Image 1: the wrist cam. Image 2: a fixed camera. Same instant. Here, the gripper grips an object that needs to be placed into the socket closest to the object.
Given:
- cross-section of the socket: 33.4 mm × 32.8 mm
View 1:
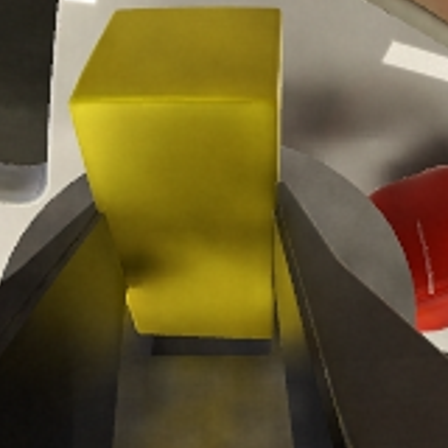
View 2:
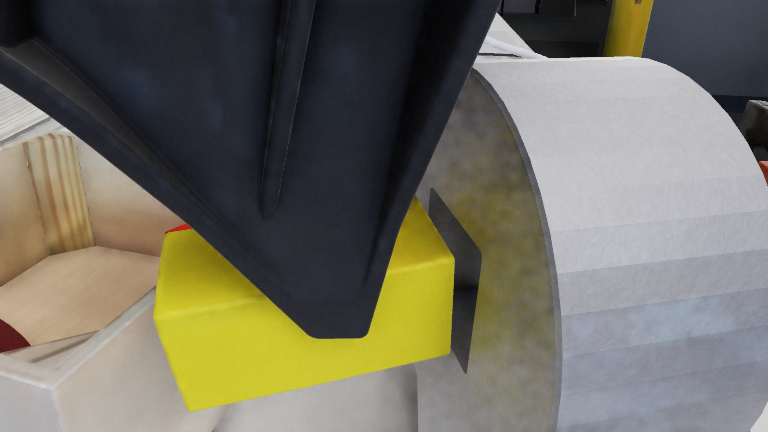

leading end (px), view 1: (211, 282)
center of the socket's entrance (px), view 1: (198, 289)
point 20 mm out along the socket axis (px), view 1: (188, 238)
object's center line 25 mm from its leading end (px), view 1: (200, 204)
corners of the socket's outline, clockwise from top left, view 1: (132, 232), (270, 229), (274, 354), (119, 356)
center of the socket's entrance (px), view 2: (447, 276)
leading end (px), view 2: (432, 271)
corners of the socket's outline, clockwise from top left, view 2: (430, 184), (482, 253), (466, 377), (422, 292)
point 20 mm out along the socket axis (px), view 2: (365, 285)
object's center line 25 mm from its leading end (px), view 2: (330, 291)
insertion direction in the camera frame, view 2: [0.97, -0.08, 0.23]
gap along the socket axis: 2.6 mm
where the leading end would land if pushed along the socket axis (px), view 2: (443, 270)
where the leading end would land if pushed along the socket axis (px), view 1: (212, 288)
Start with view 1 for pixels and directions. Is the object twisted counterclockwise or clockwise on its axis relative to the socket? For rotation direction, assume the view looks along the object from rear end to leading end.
clockwise
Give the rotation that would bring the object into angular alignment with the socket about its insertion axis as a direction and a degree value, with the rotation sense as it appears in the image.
anticlockwise 4 deg
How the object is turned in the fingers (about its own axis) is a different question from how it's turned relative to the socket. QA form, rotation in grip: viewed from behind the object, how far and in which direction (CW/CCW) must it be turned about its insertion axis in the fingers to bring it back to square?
5° CCW
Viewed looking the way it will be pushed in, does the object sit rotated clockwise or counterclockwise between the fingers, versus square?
clockwise
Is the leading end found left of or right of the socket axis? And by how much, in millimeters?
right, 3.1 mm
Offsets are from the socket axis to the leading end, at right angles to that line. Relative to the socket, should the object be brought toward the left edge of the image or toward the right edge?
It should be brought toward the left edge.
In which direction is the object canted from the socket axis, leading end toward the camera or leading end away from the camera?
toward
